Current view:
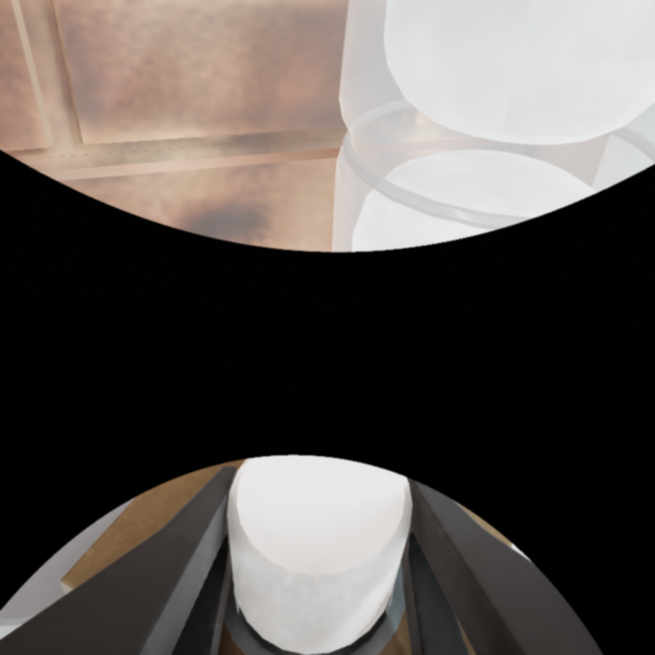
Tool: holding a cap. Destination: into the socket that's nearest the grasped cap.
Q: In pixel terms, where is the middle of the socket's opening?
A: (315, 575)
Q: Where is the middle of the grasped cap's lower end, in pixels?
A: (315, 564)
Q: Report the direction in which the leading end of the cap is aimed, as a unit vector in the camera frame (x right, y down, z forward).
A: [-0.05, 0.75, 0.66]
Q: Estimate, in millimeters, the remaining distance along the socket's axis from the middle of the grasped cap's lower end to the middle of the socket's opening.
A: 5.0 mm
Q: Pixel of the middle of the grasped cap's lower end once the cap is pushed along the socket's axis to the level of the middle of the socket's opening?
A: (314, 576)
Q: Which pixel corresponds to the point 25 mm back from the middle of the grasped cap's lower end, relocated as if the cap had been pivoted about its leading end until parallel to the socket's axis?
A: (319, 495)
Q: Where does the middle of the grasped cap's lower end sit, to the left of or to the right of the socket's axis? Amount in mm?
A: Left, 0.1 mm
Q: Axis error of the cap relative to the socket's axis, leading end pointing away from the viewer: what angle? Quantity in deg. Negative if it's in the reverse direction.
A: 4
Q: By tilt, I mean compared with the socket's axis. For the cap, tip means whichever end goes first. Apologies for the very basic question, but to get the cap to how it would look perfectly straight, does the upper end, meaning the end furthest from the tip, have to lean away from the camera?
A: Yes
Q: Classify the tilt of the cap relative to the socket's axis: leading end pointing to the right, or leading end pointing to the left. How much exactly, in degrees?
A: Left, 1 degree
